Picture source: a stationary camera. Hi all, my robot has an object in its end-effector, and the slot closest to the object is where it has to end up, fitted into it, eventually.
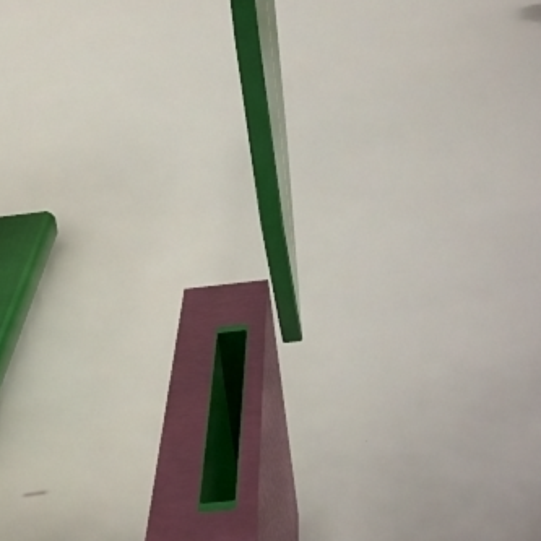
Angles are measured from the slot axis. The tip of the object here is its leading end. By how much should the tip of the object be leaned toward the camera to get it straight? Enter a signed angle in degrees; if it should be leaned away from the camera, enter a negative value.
-4°
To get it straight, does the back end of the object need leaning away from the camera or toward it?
Toward the camera
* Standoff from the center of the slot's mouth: 0.3 mm
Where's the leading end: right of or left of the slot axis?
Right
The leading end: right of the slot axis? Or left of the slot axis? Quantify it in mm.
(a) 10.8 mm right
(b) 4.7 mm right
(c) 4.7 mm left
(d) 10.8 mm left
a
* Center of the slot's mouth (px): [225, 408]
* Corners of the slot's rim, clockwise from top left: [217, 332], [246, 329], [235, 500], [199, 503]
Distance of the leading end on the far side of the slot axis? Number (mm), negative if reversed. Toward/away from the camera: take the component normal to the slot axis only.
20.4
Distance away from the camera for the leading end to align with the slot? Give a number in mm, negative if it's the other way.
-20.4
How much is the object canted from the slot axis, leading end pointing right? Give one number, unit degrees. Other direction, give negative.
-1
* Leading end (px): [292, 341]
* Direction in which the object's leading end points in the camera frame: [0.14, 0.94, 0.30]
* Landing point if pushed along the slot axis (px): [292, 343]
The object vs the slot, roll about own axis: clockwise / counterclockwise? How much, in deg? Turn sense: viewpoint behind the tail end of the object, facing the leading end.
0°
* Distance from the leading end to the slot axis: 23.1 mm
